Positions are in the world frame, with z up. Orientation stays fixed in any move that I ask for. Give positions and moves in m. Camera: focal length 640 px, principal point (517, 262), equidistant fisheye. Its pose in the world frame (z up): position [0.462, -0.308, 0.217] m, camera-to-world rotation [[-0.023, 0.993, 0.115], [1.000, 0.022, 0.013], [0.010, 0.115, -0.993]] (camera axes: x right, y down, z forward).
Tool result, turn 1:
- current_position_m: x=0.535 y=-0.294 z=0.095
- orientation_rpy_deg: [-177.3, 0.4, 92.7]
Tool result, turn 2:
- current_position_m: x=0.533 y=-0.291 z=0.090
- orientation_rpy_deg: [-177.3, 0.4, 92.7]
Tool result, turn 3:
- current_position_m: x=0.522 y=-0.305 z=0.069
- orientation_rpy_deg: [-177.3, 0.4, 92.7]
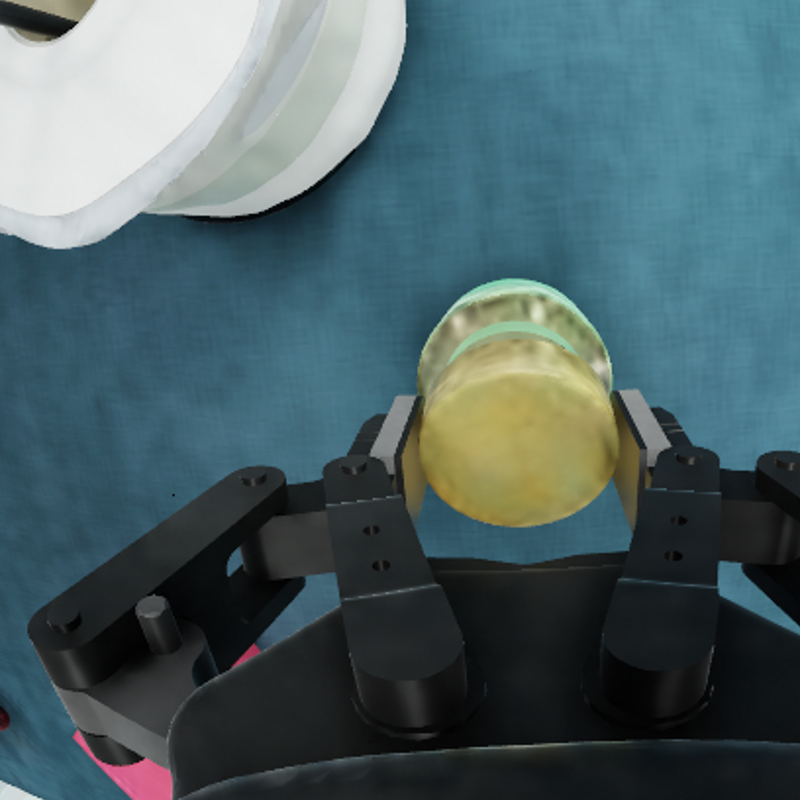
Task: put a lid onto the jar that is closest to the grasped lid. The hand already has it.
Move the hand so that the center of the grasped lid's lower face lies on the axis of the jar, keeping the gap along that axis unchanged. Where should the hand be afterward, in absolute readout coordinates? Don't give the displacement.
x=0.523 y=-0.306 z=0.069
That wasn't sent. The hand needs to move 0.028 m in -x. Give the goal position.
x=0.494 y=-0.305 z=0.069
